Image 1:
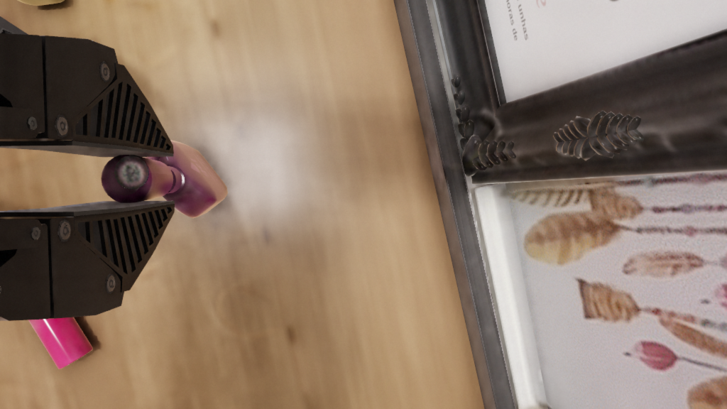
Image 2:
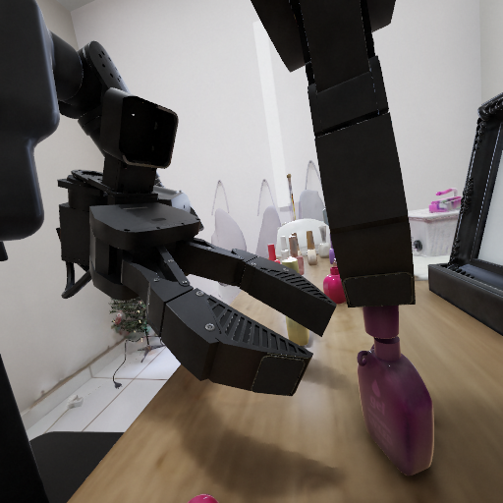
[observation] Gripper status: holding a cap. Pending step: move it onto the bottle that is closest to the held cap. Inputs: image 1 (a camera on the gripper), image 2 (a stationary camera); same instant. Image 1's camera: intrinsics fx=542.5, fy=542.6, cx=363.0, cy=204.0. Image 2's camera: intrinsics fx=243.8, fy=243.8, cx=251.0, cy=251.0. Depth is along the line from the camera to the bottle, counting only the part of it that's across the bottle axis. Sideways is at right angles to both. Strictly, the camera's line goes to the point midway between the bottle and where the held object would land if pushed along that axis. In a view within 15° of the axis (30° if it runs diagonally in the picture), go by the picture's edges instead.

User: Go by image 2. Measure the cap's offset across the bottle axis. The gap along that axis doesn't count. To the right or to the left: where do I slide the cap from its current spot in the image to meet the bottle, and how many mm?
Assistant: To the right, 2 mm

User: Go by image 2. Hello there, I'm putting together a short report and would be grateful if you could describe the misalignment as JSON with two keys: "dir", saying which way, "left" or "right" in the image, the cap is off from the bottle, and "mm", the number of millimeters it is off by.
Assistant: {"dir": "left", "mm": 2}

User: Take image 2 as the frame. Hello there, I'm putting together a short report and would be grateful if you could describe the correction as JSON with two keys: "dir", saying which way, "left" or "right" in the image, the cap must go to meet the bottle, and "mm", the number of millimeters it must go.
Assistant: {"dir": "right", "mm": 2}
